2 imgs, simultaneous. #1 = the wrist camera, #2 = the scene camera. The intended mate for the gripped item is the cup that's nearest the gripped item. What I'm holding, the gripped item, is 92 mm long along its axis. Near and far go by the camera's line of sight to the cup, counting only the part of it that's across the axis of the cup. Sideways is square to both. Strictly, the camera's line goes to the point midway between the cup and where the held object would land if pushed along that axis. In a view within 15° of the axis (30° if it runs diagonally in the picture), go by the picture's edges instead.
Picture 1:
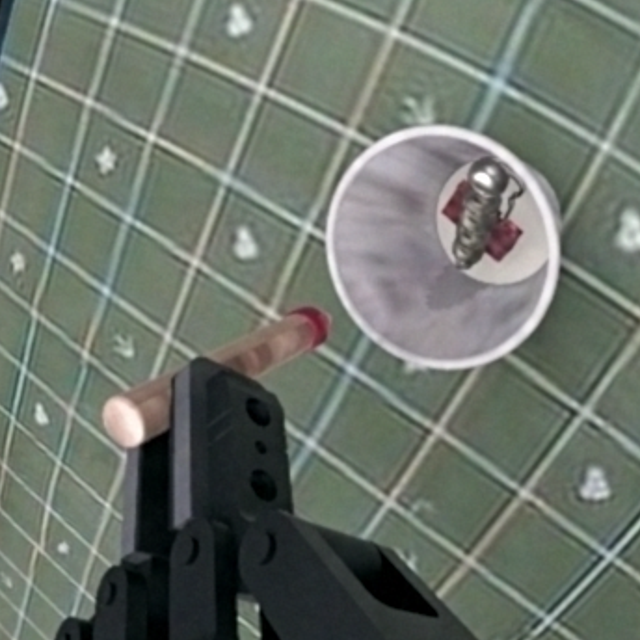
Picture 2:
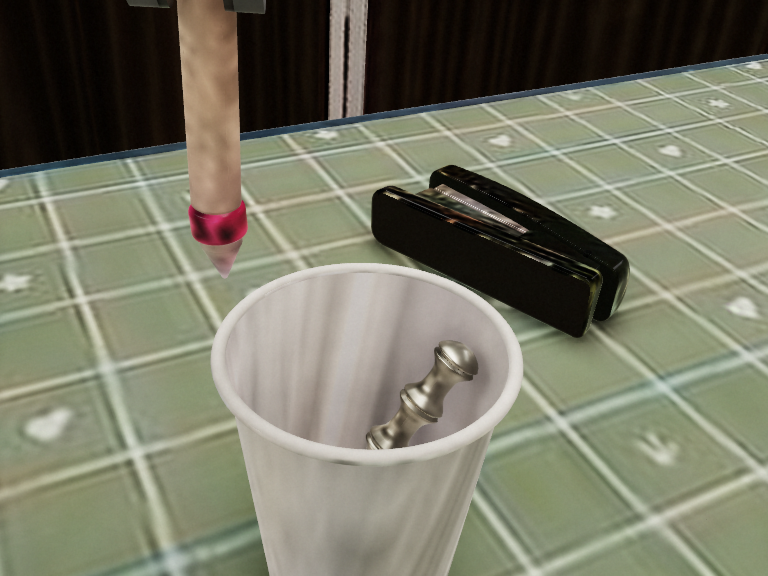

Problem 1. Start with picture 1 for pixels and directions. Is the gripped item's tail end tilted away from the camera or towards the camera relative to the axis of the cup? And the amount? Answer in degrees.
1 degree towards
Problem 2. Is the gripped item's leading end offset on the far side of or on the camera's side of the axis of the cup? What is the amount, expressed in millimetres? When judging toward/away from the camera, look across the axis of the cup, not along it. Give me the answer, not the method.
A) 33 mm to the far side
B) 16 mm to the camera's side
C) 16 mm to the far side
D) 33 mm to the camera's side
A
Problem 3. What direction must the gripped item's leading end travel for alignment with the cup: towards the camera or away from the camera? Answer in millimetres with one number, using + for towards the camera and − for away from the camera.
33
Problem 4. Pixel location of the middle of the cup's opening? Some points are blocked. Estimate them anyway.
x=435, y=250
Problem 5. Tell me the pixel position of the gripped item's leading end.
x=329, y=316
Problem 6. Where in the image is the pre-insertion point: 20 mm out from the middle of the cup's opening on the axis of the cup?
x=413, y=261
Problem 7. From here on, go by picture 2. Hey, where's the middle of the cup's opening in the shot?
x=368, y=343
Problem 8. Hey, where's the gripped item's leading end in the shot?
x=224, y=277
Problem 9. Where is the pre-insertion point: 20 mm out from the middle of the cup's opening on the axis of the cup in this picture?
x=371, y=273
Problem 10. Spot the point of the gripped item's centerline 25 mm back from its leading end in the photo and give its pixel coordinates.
x=218, y=176
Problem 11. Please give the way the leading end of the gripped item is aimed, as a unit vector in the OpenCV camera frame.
[-0.06, 0.83, 0.56]
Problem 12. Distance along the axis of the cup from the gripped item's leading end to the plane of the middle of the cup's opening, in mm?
17 mm
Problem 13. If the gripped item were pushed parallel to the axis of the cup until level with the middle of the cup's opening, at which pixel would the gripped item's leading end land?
x=229, y=338
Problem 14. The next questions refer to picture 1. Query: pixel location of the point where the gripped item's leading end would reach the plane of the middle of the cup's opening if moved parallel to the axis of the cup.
x=353, y=303
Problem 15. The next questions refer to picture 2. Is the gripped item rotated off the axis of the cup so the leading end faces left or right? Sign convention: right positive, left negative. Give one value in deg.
-1
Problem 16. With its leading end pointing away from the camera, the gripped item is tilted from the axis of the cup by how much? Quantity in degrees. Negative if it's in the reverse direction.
0
